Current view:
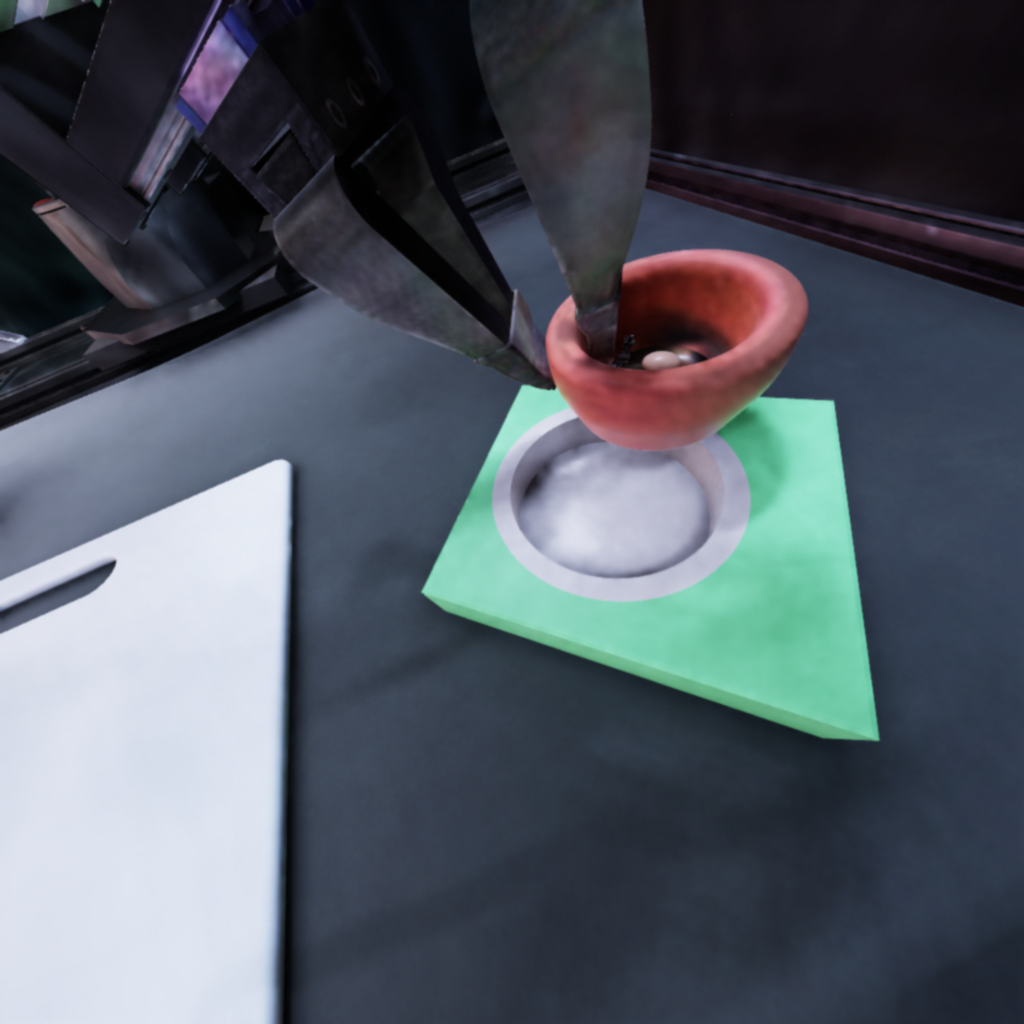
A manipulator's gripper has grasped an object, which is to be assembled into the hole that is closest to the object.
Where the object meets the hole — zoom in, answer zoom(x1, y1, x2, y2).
zoom(420, 190, 910, 680)
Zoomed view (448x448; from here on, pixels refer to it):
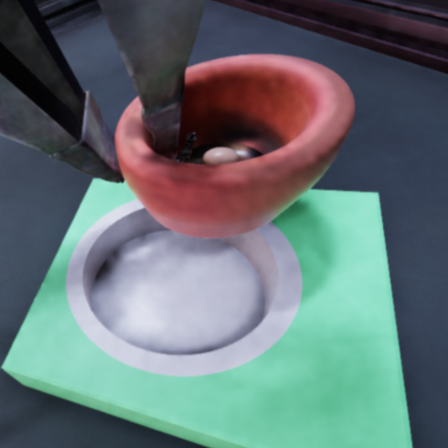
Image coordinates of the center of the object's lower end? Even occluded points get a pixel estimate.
(213, 189)
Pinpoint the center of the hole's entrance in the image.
(172, 267)
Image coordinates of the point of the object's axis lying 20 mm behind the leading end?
(217, 143)
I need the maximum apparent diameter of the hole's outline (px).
196
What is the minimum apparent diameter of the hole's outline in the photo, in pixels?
152
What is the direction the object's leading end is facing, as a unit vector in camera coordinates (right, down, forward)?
[0.26, 0.51, 0.82]
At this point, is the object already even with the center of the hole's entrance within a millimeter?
No
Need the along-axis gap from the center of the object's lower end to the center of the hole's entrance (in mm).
10.0
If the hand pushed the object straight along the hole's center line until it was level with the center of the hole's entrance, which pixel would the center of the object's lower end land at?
(210, 207)
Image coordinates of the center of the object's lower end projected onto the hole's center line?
(173, 250)
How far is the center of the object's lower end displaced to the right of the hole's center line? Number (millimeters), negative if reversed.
11.7
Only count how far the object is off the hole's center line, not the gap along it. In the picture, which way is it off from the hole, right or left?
right
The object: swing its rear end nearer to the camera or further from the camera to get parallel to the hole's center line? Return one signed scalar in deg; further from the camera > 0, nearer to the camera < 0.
1
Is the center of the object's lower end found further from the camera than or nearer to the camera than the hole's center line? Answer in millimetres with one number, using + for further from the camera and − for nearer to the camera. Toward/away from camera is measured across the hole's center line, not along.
32.9
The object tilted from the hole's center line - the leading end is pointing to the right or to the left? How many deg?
3° right
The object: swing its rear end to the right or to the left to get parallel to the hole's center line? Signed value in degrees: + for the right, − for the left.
3
